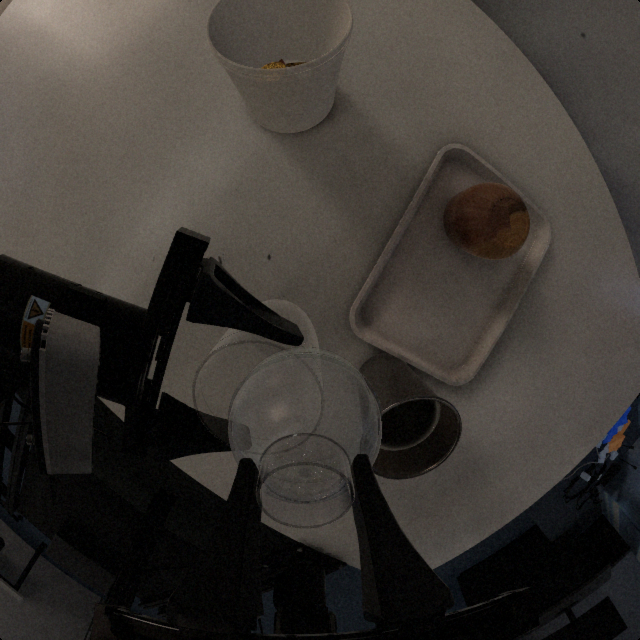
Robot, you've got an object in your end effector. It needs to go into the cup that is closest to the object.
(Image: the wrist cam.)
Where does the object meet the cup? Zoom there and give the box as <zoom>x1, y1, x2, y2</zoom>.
<zoom>120, 220, 490, 590</zoom>
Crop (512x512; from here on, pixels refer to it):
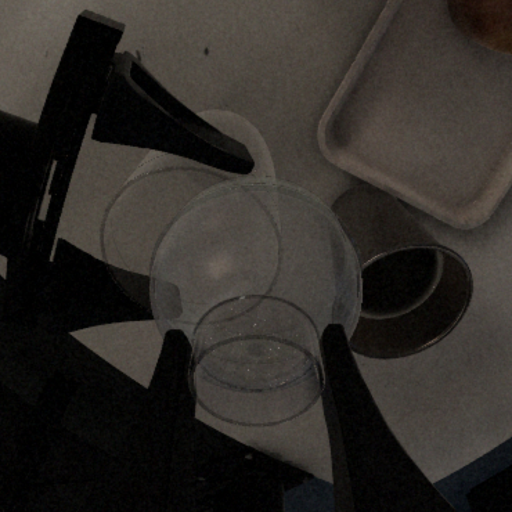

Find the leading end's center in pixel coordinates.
[256, 262]

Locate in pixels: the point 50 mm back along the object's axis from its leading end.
[256, 332]

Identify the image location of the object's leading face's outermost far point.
[242, 333]

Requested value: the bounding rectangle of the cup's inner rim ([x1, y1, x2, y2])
[103, 170, 278, 322]

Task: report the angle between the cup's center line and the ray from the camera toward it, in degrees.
33°

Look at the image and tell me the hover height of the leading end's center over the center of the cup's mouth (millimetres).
6.7 mm

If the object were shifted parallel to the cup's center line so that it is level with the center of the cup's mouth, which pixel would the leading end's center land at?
[256, 255]

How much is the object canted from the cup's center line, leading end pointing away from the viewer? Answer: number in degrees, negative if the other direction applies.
+4

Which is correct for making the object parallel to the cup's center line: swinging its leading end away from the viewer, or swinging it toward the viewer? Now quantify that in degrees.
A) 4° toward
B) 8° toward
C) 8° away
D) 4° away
A

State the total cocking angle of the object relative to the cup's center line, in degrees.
4°
